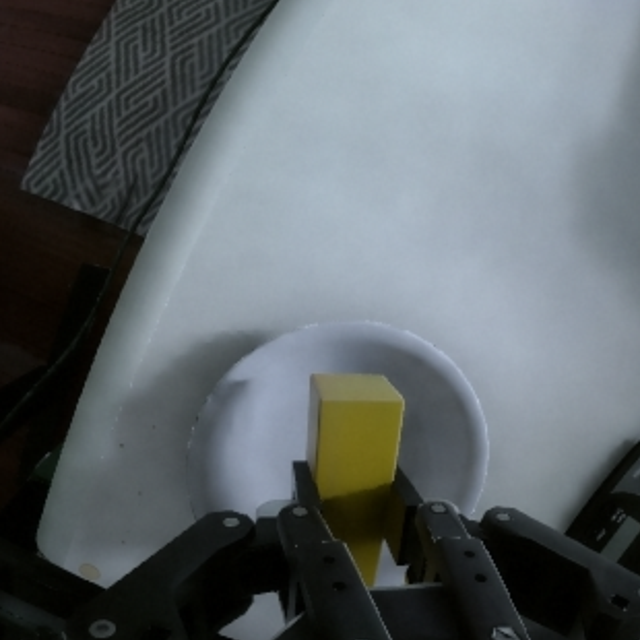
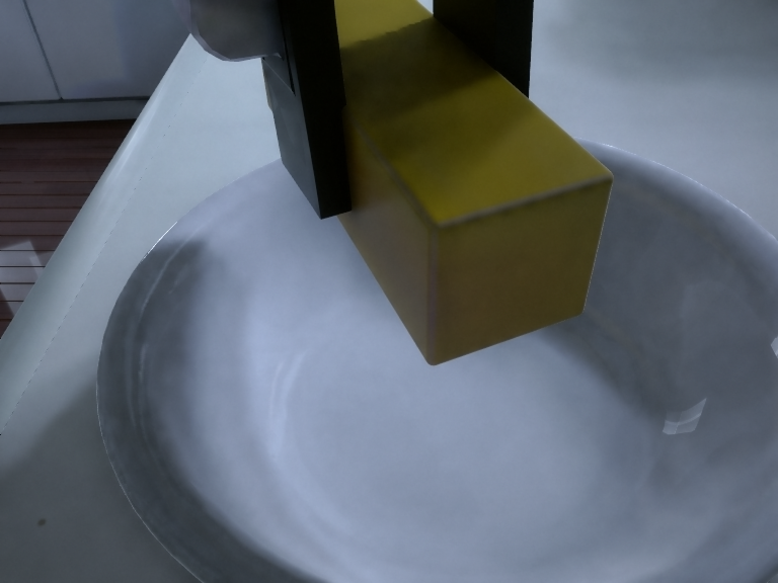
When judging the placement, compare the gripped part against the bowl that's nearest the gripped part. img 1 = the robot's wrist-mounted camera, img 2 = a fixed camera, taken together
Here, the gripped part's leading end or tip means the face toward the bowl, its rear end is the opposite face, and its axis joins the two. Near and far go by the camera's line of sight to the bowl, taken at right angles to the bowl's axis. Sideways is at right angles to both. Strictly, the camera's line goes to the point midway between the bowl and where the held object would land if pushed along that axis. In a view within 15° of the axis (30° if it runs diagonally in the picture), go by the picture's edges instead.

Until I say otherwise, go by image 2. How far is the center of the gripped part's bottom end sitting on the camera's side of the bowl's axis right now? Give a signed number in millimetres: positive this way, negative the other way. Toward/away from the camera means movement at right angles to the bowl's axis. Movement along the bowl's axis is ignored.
-7.4
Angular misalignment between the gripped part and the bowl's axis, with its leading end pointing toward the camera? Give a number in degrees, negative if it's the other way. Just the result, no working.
-2.1
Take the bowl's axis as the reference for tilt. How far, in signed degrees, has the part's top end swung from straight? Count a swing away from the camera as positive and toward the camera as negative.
-2.1°
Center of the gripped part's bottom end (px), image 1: (338, 476)
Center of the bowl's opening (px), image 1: (345, 480)
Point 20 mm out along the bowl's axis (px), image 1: (354, 503)
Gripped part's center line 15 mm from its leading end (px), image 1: (345, 496)
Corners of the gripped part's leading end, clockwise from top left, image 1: (309, 372), (383, 374), (359, 558), (298, 560)
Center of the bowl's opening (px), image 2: (459, 297)
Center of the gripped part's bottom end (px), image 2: (399, 193)
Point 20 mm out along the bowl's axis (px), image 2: (462, 214)
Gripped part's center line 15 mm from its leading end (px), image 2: (398, 123)
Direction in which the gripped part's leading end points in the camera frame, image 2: [0.02, 0.72, 0.70]
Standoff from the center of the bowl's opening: 19.5 mm
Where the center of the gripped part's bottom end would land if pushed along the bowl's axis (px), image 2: (402, 273)
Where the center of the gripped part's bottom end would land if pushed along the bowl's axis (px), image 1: (331, 455)
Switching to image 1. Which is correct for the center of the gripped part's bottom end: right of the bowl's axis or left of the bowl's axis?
Left
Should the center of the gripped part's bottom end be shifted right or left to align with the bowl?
Right
